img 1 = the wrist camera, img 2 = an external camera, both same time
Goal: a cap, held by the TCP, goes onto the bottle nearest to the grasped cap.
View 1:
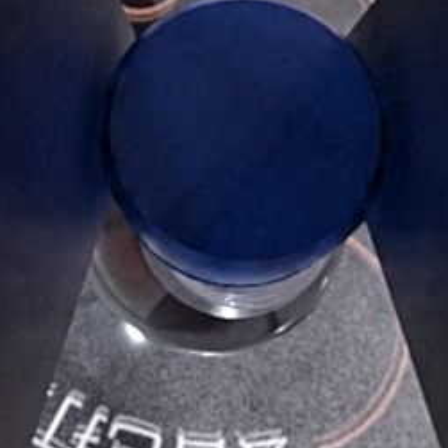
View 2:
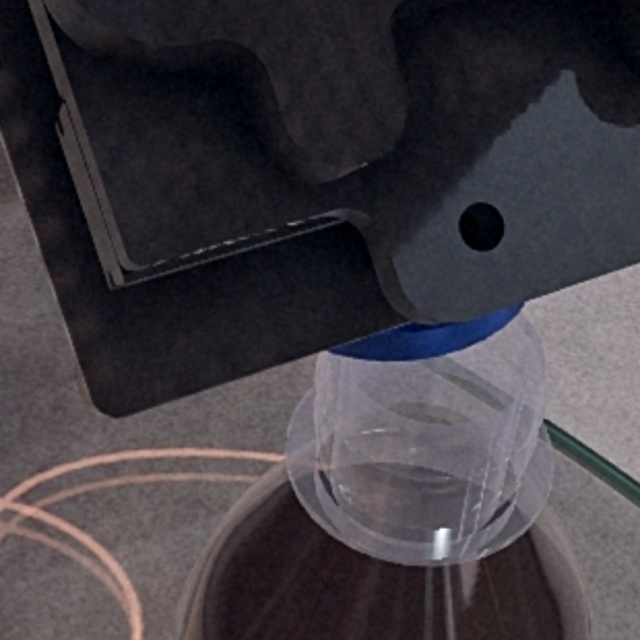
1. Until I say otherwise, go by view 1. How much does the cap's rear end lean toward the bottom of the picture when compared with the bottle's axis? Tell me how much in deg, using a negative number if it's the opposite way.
-7.2
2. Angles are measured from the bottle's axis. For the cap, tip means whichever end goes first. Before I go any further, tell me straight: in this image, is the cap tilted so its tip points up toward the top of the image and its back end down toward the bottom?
No
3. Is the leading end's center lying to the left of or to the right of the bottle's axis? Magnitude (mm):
left, 3.1 mm
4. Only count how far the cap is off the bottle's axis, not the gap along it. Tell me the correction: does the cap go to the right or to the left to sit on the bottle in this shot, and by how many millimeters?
To the right, 3.1 millimeters
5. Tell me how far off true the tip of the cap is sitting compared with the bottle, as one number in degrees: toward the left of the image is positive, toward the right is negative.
-4.2°
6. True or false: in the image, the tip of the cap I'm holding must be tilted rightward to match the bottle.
False
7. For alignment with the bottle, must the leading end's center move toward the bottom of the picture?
yes
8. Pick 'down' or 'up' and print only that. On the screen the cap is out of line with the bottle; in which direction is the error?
up
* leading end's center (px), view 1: (236, 162)
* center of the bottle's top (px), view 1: (251, 212)
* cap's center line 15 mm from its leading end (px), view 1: (242, 132)
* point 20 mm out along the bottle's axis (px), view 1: (277, 210)
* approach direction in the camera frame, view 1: [-0.06, 0.18, 0.98]
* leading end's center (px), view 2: (395, 267)
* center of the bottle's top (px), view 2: (437, 352)
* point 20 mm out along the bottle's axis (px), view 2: (460, 218)
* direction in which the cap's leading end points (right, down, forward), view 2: [-0.01, 0.75, 0.67]
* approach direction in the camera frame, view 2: [-0.14, 0.69, 0.71]
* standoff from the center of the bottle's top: 8.8 mm
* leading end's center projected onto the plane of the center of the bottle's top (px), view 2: (388, 323)
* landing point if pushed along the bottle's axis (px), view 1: (228, 167)
